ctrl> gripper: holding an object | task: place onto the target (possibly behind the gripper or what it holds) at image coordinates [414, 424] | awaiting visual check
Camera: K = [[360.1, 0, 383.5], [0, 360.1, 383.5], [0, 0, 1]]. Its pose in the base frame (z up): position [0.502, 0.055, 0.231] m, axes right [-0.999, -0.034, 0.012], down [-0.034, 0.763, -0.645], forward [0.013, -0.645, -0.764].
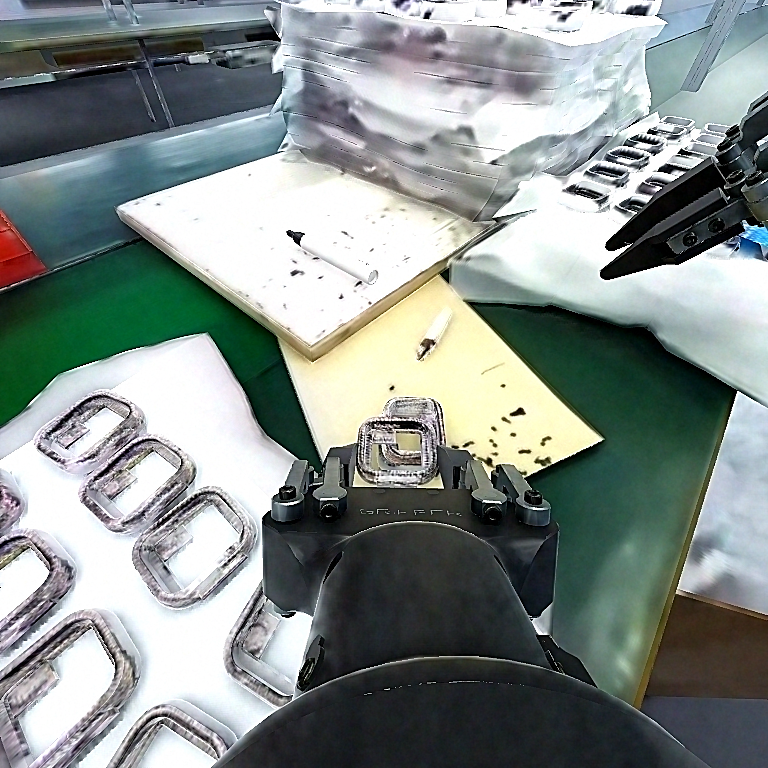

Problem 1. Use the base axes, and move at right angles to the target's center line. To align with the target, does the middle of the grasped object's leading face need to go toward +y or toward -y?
-y
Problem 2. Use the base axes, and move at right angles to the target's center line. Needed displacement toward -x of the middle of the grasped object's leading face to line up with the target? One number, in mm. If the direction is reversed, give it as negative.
+11.7
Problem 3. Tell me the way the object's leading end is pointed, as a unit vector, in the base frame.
[0.00, -0.02, -1.00]
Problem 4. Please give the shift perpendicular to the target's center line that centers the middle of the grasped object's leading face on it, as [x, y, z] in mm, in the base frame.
[-11.7, -23.8, 0.0]
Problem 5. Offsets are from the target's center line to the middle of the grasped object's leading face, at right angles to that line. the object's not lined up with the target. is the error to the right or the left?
to the left
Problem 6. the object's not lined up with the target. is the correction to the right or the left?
to the right
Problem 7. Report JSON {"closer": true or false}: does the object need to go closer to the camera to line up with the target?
{"closer": false}
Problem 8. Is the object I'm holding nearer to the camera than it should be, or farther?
It's nearer than it should be.
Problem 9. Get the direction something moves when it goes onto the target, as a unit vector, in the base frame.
[0.00, 0.00, -1.00]
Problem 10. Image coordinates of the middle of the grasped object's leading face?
[396, 453]
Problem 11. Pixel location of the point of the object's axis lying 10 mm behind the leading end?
[397, 445]
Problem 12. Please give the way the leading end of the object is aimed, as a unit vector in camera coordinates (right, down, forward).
[-0.02, 0.63, 0.78]
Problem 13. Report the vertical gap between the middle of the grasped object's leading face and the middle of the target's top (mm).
1.4 mm
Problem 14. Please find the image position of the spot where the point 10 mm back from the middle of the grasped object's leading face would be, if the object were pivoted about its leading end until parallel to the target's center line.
[397, 445]
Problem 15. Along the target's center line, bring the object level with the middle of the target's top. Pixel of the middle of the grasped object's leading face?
[396, 454]
